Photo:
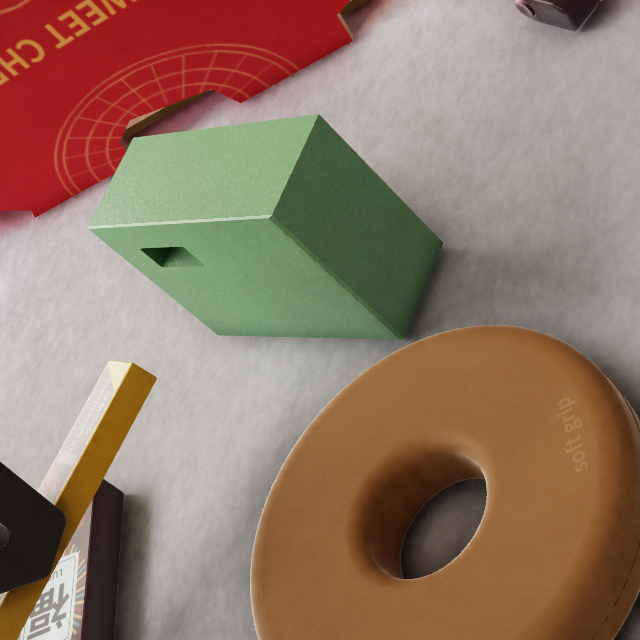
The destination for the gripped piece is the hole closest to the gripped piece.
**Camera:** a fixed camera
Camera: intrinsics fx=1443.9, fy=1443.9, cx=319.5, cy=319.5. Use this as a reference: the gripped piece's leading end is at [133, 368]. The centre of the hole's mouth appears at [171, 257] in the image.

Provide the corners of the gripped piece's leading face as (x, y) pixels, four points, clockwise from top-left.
[109, 359], [132, 361], [158, 377], [134, 374]
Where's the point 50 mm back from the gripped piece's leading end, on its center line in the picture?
[26, 565]
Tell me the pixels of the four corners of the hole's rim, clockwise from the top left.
[138, 248], [182, 246], [205, 266], [161, 267]
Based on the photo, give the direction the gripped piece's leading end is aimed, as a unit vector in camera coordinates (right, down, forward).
[0.44, -0.87, 0.23]
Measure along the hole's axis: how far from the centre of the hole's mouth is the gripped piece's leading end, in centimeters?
2.7 cm
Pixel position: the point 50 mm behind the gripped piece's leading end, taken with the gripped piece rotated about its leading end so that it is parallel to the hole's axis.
[36, 567]
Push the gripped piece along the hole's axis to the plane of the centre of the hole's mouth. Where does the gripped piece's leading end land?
[182, 268]
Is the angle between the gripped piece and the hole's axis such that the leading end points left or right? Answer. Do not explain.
right
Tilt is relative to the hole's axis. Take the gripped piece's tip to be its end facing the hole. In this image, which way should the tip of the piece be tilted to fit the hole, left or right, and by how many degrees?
Left, 3 degrees
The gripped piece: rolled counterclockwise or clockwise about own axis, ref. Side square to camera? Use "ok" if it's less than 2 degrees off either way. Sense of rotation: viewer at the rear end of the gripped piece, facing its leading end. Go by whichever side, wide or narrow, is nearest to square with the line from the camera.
clockwise
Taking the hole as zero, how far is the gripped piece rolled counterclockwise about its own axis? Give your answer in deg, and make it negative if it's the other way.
14
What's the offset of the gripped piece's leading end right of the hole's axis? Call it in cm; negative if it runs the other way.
0.3
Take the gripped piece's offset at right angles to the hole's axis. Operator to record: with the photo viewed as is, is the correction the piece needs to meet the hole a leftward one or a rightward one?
Leftward
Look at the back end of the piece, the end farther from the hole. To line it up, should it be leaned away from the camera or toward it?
Toward it
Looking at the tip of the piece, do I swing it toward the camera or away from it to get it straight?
Away
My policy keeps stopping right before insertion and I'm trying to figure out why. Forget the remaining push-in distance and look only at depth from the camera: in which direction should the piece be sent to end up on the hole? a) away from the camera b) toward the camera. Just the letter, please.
b
